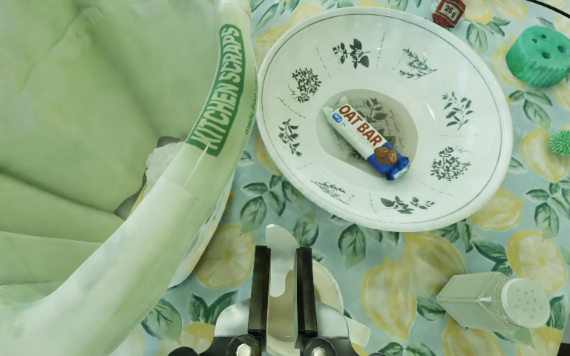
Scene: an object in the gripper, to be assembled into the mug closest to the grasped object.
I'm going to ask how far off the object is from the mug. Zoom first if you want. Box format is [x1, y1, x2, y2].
[150, 146, 360, 356]
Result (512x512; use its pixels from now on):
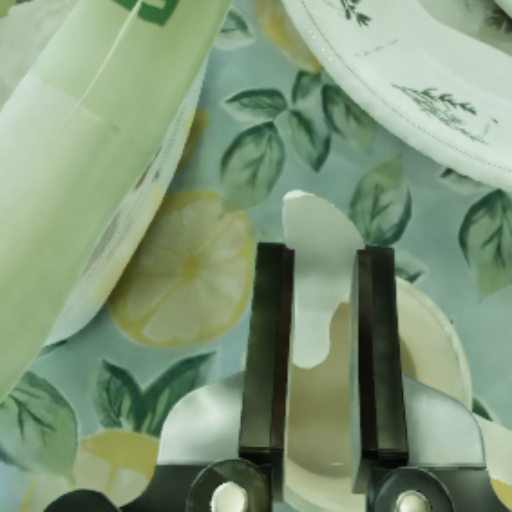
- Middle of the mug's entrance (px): (356, 388)
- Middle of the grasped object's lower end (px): (305, 364)
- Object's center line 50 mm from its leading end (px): (309, 336)
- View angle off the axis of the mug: 5.0°
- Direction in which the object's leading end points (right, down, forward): [-0.05, 0.51, 0.86]
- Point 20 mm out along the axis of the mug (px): (361, 389)
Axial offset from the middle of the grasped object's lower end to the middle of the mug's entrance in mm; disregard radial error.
Unclear when looking along the axis: roughly 0 to 24 mm. A look from the side would settle it.
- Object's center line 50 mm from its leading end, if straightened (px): (309, 362)
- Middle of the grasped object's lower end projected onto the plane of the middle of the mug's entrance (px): (305, 365)
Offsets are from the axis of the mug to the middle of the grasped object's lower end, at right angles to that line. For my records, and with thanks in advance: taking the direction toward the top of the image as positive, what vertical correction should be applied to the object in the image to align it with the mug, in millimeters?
-7.3 mm
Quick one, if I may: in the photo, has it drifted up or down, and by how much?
Up, 7.3 mm
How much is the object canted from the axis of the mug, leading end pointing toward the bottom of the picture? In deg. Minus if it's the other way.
7.8
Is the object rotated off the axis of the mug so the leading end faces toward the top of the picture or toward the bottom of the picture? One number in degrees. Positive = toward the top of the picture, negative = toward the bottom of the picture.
-7.8
